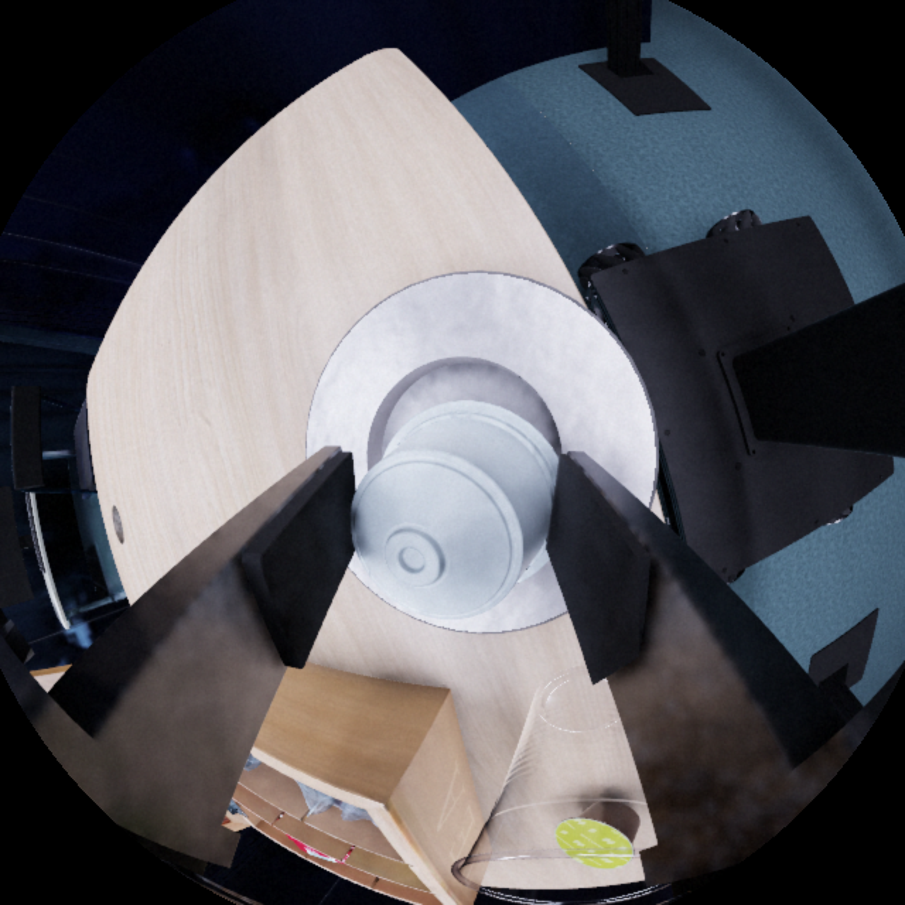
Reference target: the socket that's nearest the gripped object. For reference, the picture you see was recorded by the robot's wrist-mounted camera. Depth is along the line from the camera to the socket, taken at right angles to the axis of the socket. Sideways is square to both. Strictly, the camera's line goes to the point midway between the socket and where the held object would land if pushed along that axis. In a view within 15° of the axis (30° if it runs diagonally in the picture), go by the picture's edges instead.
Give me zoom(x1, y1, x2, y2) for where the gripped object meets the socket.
zoom(210, 320, 630, 740)
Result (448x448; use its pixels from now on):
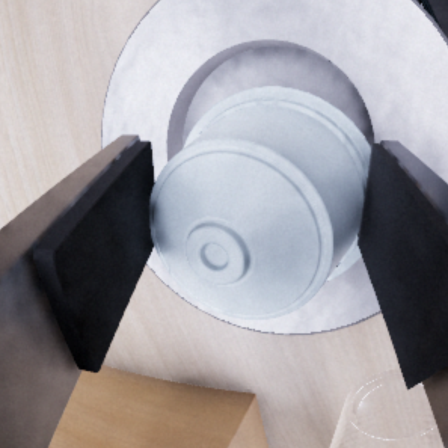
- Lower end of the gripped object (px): (274, 194)
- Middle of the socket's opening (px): (261, 150)
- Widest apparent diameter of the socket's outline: 217 px
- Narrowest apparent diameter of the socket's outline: 206 px
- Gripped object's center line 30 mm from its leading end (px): (227, 242)
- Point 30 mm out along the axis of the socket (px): (214, 166)
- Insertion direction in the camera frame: [0.31, -0.08, 0.95]
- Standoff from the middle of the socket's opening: 4.8 mm
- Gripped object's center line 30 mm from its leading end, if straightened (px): (229, 228)
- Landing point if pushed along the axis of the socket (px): (279, 190)

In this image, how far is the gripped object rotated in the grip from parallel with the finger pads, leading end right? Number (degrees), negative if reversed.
18

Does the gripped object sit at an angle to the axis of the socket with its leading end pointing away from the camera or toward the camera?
Toward

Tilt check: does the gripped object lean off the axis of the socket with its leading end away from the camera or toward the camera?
Toward

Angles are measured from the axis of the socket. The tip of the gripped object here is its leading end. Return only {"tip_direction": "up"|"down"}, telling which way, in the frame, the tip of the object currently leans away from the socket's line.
{"tip_direction": "up"}

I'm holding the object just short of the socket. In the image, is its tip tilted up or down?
Up
